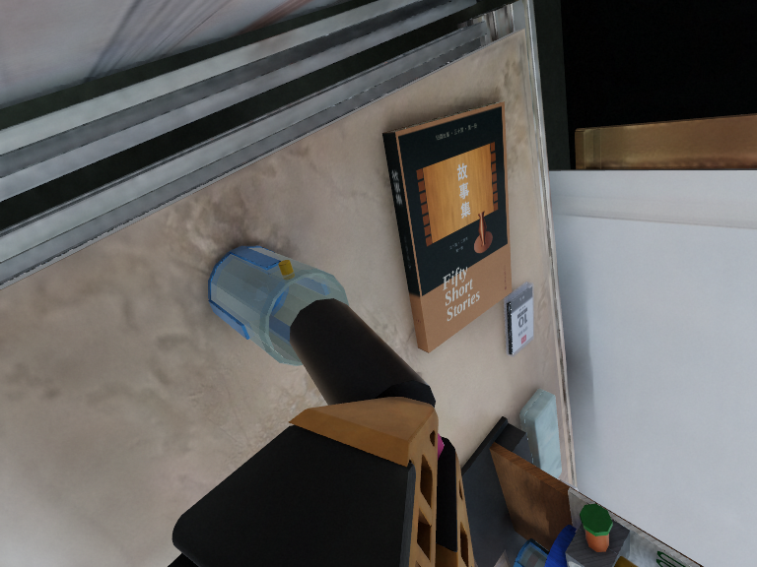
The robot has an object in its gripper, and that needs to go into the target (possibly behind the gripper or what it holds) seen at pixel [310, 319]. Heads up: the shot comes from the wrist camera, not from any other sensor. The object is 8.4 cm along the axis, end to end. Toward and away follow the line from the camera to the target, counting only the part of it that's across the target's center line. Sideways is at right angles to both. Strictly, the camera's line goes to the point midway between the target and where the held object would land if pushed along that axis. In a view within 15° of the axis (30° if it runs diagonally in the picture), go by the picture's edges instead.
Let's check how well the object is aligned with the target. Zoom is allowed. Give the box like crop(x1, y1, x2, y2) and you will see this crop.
crop(200, 220, 440, 460)
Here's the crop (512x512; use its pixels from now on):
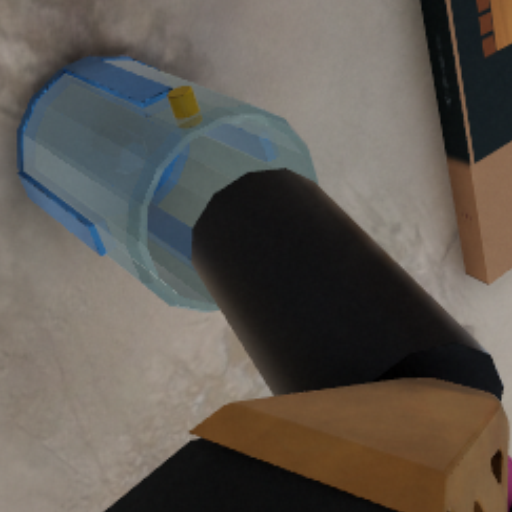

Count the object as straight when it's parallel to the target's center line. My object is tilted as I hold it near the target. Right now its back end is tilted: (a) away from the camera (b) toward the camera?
b

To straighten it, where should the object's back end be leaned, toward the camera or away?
It should be leaned away from the camera.

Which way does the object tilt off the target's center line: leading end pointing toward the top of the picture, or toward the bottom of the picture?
Up

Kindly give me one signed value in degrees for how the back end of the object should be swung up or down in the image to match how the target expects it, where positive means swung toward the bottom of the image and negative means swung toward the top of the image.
-12°

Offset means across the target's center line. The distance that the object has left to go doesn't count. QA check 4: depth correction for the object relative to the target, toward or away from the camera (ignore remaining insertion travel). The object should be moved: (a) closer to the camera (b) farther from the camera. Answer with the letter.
b

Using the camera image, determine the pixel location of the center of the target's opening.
[235, 213]

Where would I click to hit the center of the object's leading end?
[261, 234]

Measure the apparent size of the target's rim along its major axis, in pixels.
191 px

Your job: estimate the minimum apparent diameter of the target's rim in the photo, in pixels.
153 px

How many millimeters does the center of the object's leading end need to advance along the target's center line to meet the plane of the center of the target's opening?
17 mm

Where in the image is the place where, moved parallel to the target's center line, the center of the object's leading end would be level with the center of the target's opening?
[222, 212]
